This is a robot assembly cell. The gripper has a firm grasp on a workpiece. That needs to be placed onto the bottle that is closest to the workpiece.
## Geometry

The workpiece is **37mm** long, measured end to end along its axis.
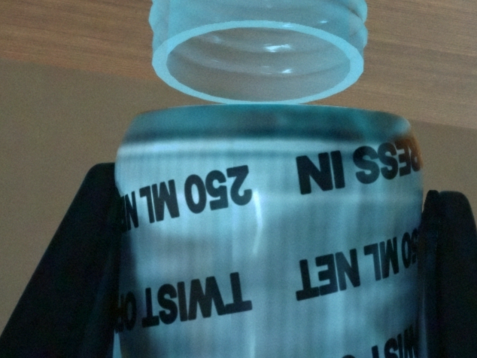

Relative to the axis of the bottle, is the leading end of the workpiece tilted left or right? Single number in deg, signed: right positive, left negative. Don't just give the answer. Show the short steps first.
Leading end at (273, 118)
20 mm back along its center line: (269, 305)
If it were straight, that would be at (271, 303)
The difference has a component of 1.4 px left
At about 9.66 px/mm, that's 1.4 / 9.66 = 0.1 mm
Its back end leans asin(0.1 / 20) = 0° that way
Final answer: 0

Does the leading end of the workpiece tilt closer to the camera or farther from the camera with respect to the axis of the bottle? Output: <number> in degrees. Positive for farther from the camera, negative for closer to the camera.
-15

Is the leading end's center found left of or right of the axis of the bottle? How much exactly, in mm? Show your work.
Leading end at (273, 118), bottle at (259, 67)
Gap along the axis ≈ 6.0 mm
Pushed straight on, it lands at (273, 68)
Its miss has a component of 14.1 px right
Scale that way ≈ 8.94 px/mm
Offset = 14.1 / 8.94 = 1.6 mm
Final answer: right, 1.6 mm
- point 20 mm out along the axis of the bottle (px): (256, 244)
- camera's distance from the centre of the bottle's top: 10.4 cm
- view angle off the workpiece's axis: 84°
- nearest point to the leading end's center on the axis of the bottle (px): (258, 117)
